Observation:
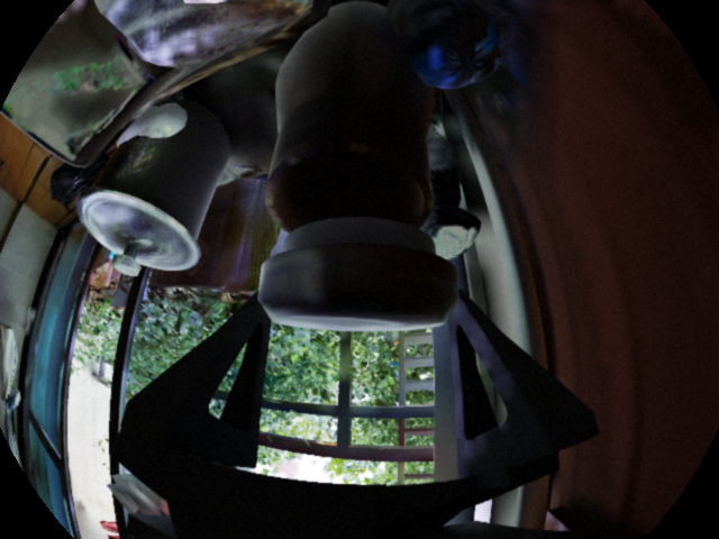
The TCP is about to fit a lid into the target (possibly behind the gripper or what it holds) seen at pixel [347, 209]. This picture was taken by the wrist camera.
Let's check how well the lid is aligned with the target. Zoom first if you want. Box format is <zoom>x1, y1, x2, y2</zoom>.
<zoom>190, 70, 520, 400</zoom>
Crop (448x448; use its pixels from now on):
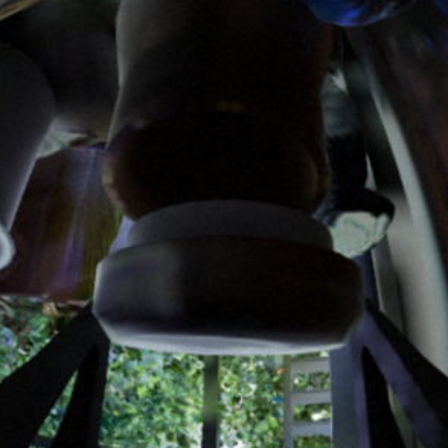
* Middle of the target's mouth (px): (214, 189)
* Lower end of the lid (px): (229, 247)
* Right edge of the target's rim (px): (315, 195)
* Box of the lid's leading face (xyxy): [127, 199, 332, 276]
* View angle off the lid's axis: 69°
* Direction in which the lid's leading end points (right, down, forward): [0.02, -0.96, 0.29]
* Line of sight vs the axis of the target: 52°
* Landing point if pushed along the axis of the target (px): (231, 193)

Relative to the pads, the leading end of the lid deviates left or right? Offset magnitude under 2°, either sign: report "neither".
neither

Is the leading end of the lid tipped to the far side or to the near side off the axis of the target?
Near side

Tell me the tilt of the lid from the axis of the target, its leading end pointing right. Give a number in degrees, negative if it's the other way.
-1

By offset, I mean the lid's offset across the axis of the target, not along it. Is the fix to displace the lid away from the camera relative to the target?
No

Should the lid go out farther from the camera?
No
